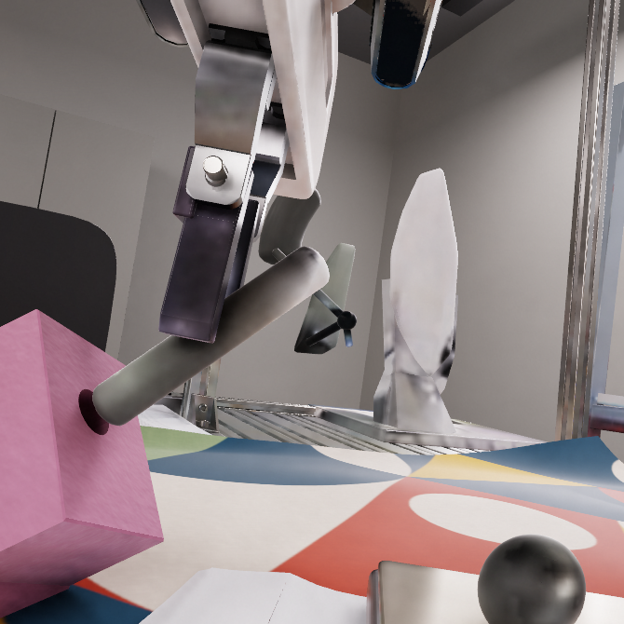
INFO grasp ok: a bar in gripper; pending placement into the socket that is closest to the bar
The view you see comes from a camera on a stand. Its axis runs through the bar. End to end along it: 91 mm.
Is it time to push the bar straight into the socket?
No. Swing the bar's back end 9° toward the bottom of the picture and 8° to the near side, pivoting on its leading end. Shift the bar 1.1 mm toward the top of the picture and 3.2 mm to the far side. Then push it straight in.

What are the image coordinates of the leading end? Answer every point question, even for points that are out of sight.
(99, 412)

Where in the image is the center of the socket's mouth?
(94, 411)

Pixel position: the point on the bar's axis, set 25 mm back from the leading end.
(162, 369)

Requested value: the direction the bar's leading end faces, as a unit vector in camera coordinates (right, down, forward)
[-0.82, 0.57, -0.09]

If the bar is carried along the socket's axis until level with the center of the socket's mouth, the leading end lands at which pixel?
(91, 417)
